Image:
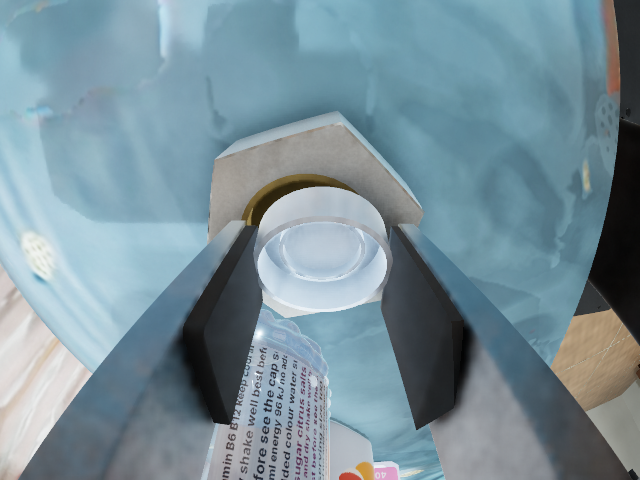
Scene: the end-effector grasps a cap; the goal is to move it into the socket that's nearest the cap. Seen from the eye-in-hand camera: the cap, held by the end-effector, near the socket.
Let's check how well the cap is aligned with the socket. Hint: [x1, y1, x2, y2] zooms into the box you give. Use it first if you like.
[200, 50, 510, 360]
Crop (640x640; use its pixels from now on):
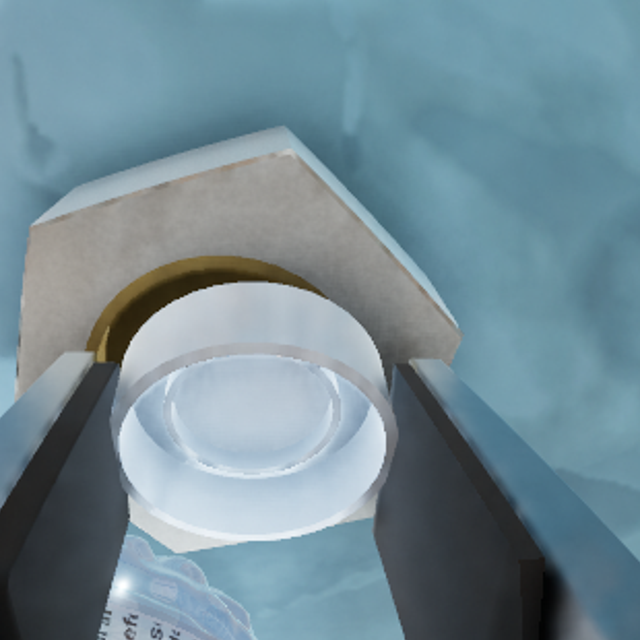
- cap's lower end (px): (251,389)
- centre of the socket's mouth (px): (222,391)
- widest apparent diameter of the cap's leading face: 261 px
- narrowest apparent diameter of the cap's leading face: 196 px
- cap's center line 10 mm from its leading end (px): (252,446)
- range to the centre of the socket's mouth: 8.7 cm
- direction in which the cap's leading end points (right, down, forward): [0.00, -0.67, 0.74]
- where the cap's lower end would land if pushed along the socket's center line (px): (252,369)
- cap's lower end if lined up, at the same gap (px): (220,412)
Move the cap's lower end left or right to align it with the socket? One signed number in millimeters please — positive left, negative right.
4
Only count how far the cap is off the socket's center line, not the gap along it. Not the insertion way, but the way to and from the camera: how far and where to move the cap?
4 mm farther from the camera
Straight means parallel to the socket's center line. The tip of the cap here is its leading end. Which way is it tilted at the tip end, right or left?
left
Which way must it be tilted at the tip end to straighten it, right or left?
right
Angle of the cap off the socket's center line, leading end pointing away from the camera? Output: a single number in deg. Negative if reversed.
-10
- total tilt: 11°
